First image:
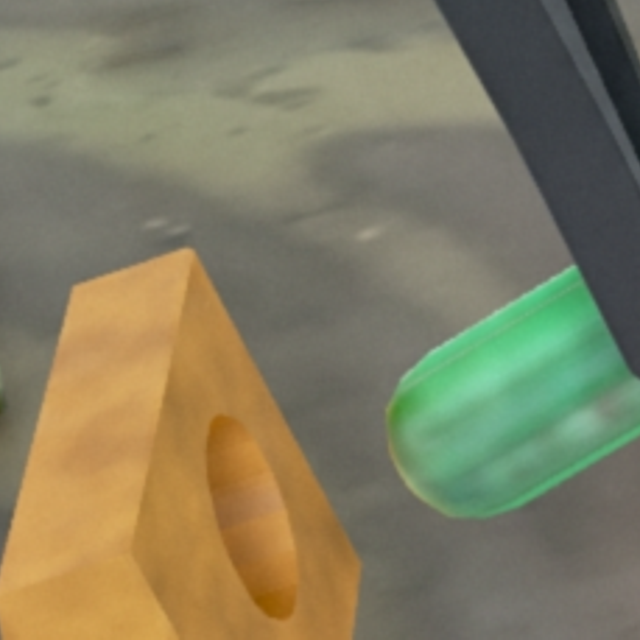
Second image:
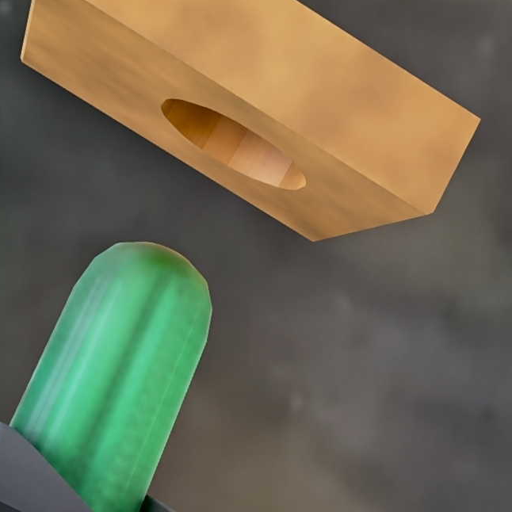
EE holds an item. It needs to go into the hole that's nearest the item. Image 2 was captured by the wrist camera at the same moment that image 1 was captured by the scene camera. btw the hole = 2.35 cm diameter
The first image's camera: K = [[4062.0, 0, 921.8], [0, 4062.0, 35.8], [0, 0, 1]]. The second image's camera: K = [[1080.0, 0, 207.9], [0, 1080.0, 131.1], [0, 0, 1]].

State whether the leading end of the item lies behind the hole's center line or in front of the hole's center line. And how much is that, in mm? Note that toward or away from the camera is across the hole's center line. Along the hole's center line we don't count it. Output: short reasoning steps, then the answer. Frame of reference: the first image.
The first image: leading end at (406, 470), hole at (252, 517)
The second image: leading end at (165, 254), hole at (232, 145)
Let g be the gap along the axis, d the offset away from the first image's camera, and s the offset downward in the first image
s ≈ 0.3 mm
In the first image it looks 17.4 mm out along the axis: 0.95 g + 0.32 d = 17.4
In the second image it looks -0.4 mm across the axis (right is positive): 0.78 d - 0.63 s = -0.4
Solving: g = 18.4 mm, d = -0.3 mm
Final answer: 0.3 mm in front
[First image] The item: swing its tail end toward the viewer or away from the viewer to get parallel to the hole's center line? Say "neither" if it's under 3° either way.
neither
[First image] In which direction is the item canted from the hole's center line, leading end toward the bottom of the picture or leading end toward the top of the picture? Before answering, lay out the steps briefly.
Leading end at (406, 470)
20 mm back along its center line: (558, 379)
If it were straight, that would be at (576, 415)
The difference has a component of 39.5 px toward the top of the picture
At about 9.18 px/mm, that's 39.5 / 9.18 = 4.3 mm
Its tail end leans asin(4.3 / 20) = 12° that way, so its leading end points toward the bottom of the picture
Final answer: down
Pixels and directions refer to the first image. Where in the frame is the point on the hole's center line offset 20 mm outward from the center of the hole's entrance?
(419, 462)
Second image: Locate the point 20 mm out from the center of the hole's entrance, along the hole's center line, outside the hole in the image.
(162, 265)
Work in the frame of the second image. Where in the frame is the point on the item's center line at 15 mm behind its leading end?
(123, 352)
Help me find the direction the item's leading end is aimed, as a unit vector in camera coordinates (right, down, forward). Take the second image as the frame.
[0.36, -0.83, 0.43]
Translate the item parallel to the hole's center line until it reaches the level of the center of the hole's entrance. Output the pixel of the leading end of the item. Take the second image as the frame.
(229, 144)
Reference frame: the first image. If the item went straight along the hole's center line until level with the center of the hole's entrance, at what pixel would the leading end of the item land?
(252, 520)
